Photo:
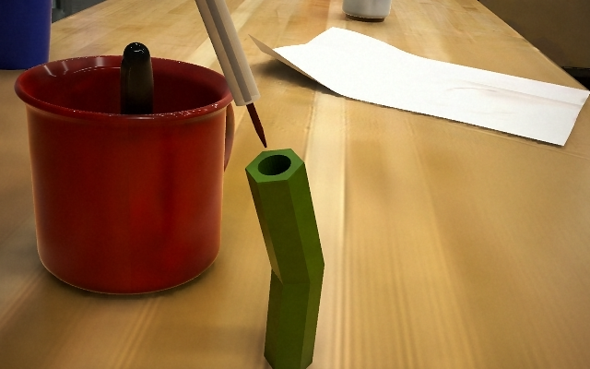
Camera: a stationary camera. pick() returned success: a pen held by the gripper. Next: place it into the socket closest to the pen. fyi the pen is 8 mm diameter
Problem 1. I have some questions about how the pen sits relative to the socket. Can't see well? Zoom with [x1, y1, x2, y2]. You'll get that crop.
[180, 50, 330, 200]
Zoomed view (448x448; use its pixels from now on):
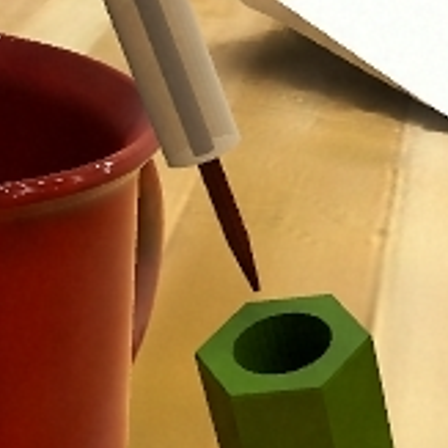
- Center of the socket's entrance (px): (282, 343)
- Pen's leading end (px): (257, 290)
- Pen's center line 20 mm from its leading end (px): (190, 115)
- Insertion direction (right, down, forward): [0.17, 0.78, 0.61]
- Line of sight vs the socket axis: 55 deg
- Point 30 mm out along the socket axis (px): (223, 90)
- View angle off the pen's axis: 71 deg
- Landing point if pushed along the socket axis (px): (262, 313)
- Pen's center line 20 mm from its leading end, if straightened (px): (218, 126)
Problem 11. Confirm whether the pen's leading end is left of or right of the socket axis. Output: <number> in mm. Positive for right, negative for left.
-1.3
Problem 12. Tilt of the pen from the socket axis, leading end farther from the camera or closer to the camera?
Closer
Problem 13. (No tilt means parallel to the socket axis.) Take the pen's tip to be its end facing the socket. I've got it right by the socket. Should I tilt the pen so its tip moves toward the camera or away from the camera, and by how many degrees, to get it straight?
Tip away from the camera, 15°
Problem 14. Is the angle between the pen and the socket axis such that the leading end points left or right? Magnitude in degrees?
7 deg right
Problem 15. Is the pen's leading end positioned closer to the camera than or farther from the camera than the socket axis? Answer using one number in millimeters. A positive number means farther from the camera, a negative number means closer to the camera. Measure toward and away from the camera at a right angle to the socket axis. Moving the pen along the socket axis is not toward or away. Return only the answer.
6.1
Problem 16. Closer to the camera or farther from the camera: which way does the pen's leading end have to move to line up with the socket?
Closer
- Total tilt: 16 deg
